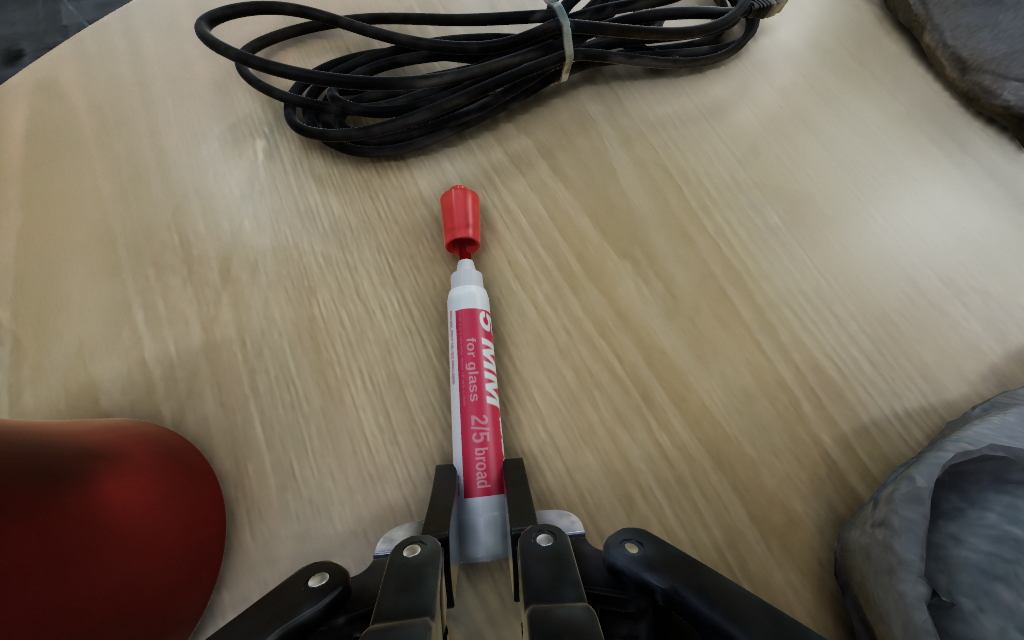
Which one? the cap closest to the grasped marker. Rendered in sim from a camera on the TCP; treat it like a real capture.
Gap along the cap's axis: 0.25 cm
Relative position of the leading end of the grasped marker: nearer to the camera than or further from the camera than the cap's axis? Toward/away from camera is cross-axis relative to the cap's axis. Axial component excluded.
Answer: Nearer
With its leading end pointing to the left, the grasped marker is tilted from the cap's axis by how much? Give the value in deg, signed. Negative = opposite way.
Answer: 0
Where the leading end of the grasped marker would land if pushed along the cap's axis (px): x=462, y=243
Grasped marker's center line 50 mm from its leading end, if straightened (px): x=470, y=364
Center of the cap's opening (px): x=462, y=246
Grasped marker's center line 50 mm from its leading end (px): x=470, y=364
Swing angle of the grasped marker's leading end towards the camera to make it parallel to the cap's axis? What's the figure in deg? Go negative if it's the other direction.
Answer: 1
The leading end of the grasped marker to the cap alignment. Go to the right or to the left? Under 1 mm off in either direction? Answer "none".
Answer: none
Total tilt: 1 degree
